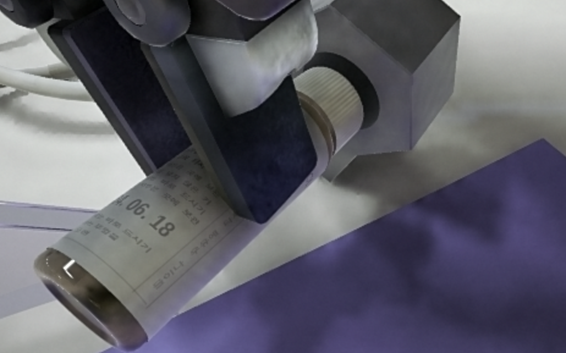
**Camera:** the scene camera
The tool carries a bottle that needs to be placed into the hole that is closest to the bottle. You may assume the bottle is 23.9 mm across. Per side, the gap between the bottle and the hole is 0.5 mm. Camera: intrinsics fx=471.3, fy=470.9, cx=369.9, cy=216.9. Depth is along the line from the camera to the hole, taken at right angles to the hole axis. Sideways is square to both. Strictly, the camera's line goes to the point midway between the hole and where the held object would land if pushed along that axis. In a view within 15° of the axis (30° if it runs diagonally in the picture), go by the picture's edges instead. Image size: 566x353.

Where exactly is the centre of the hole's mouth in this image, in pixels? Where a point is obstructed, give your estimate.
(340, 93)
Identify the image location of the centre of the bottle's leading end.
(332, 102)
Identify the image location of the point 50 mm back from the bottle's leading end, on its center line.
(196, 215)
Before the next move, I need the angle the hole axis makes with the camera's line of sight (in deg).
51 degrees
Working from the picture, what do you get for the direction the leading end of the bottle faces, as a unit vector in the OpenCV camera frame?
[0.53, -0.62, 0.58]
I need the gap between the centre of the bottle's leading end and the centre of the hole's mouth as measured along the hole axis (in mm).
4 mm
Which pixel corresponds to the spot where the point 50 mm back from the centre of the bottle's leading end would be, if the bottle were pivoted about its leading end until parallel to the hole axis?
(208, 235)
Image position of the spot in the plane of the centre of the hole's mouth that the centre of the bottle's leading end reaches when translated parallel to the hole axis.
(339, 94)
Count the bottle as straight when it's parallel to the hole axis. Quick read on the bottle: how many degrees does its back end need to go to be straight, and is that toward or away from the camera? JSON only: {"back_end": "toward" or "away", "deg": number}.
{"back_end": "away", "deg": 5}
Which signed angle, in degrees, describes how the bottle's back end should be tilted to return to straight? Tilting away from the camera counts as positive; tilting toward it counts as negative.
+5°
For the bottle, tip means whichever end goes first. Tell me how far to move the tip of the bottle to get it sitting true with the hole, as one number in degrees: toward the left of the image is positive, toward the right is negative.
5°
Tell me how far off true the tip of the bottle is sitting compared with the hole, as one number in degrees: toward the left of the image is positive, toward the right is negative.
-5°
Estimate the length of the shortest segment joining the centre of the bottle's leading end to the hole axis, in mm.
1 mm
